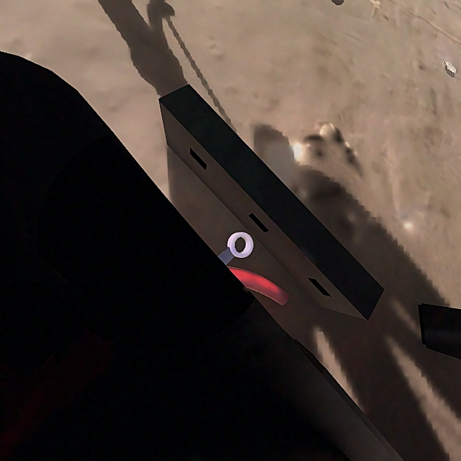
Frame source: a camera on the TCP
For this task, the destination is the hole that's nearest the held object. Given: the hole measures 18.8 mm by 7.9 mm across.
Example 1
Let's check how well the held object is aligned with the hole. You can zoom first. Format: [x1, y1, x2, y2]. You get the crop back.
[190, 190, 290, 290]
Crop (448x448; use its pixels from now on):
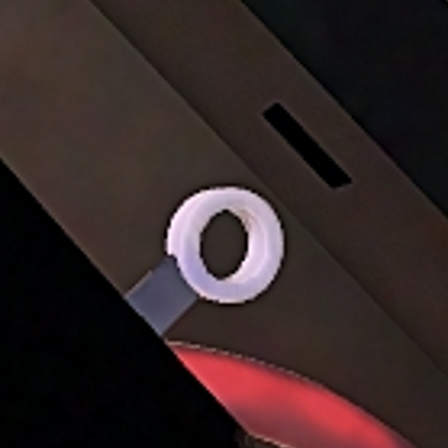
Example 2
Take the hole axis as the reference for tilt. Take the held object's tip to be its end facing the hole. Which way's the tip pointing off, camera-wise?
Toward the camera.
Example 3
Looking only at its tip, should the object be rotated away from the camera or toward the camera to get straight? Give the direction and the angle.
Away from the camera, 4.1°
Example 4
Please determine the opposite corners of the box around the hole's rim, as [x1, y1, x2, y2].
[261, 100, 353, 191]
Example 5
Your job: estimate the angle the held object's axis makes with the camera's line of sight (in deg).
72.5°
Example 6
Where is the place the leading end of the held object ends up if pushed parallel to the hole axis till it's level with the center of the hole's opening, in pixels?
(319, 149)
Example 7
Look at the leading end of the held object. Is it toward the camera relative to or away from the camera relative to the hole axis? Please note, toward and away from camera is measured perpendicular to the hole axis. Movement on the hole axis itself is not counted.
Toward
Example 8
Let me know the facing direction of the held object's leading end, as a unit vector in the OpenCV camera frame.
[0.71, -0.66, 0.25]
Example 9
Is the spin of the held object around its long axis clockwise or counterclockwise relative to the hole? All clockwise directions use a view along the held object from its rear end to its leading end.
Clockwise
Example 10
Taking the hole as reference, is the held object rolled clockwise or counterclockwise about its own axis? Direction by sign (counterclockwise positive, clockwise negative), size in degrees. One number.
-12.1
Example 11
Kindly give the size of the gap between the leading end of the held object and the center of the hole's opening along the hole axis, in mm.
14.4 mm
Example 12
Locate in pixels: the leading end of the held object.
(263, 206)
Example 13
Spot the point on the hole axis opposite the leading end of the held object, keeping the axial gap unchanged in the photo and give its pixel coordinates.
(250, 202)
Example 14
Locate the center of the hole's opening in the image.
(305, 146)
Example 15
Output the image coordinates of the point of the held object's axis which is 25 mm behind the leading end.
(151, 314)
